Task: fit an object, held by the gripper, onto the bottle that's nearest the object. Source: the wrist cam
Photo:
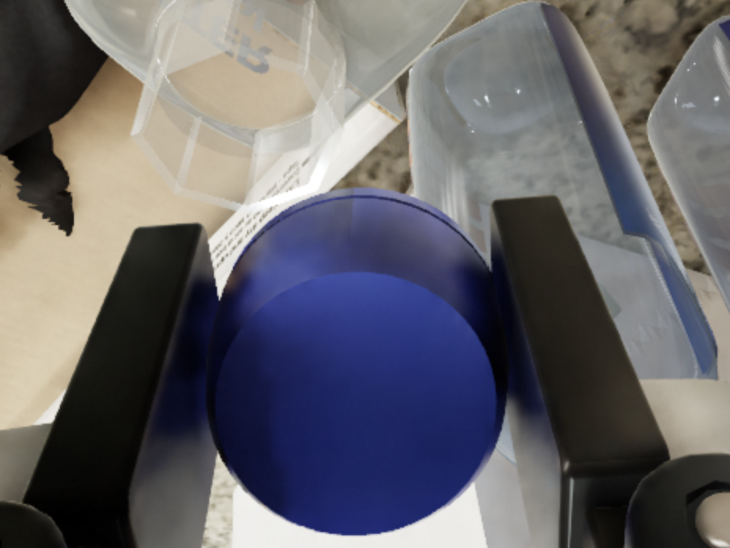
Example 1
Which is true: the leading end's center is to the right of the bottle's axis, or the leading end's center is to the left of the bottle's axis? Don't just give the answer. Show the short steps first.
Leading end at (360, 321), bottle at (237, 133)
Gap along the axis ≈ 19.3 mm
Pushed straight on, it lands at (360, 210)
Its miss has a component of 128.9 px right
Scale that way ≈ 7.89 px/mm
Offset = 128.9 / 7.89 = 16.3 mm
Answer: Right
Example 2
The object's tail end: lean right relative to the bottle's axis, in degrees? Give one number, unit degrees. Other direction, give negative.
-4
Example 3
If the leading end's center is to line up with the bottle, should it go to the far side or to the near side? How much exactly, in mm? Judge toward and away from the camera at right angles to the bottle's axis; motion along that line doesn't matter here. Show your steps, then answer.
Leading end at (360, 321), bottle at (237, 133)
Gap along the axis ≈ 19.3 mm
Pushed straight on, it lands at (360, 210)
Its miss has a component of 65.6 px to the far side
Scale that way ≈ 6.16 px/mm
Offset = 65.6 / 6.16 = 10.6 mm
Answer: 10.6 mm to the near side
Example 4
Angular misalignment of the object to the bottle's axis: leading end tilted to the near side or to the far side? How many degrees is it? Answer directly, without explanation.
27° to the far side
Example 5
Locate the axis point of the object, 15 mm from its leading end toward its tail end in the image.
(356, 377)
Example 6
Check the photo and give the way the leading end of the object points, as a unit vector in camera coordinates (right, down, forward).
[0.00, -0.16, 0.99]
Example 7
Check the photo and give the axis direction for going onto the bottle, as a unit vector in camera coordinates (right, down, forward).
[-0.02, -0.60, 0.80]
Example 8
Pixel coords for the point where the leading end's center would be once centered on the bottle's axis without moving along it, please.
(216, 241)
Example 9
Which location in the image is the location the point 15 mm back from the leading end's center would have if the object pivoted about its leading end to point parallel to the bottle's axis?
(360, 436)
